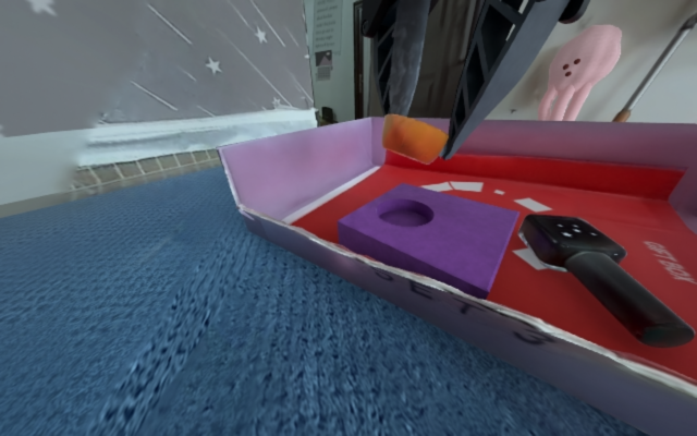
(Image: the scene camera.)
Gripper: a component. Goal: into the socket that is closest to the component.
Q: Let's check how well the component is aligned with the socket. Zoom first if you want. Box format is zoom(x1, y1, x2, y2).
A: zoom(300, 110, 470, 280)
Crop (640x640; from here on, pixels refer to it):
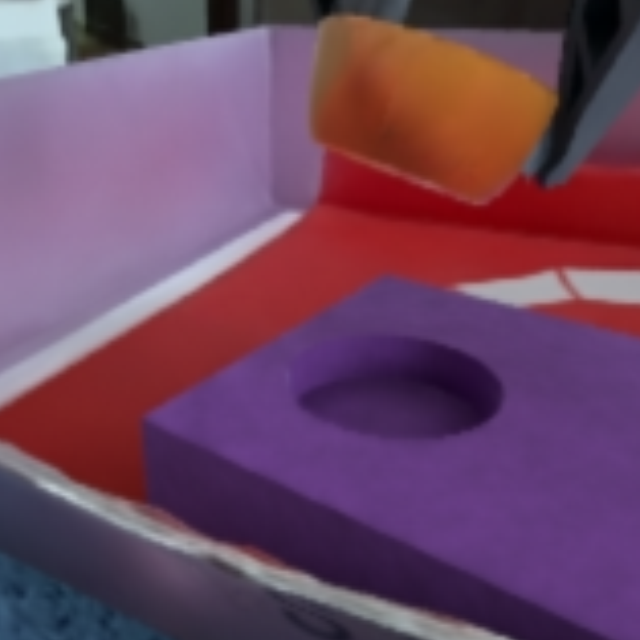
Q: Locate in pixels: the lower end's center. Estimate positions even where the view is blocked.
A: (395, 172)
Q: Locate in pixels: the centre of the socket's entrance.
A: (391, 380)
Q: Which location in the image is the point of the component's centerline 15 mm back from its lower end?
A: (437, 76)
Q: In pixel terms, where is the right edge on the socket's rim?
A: (503, 391)
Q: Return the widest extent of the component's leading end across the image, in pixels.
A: 195 px
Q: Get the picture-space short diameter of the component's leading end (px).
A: 8 px
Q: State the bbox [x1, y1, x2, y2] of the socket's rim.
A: [285, 334, 503, 438]
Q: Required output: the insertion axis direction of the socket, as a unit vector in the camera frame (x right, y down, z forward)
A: [0.04, 0.86, 0.51]
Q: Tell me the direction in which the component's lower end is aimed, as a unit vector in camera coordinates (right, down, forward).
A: [-0.34, 0.88, 0.32]
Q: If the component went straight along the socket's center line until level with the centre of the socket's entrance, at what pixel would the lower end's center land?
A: (373, 376)
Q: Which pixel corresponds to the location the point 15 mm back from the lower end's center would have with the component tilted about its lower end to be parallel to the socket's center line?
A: (405, 71)
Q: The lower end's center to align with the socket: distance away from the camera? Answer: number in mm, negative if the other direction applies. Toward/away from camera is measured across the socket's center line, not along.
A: -0.9
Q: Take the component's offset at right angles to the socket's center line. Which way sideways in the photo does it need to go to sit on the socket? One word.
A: right
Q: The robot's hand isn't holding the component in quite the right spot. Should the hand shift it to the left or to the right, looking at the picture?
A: It should shift it to the right.
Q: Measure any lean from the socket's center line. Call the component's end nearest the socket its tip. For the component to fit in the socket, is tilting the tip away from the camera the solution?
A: Yes
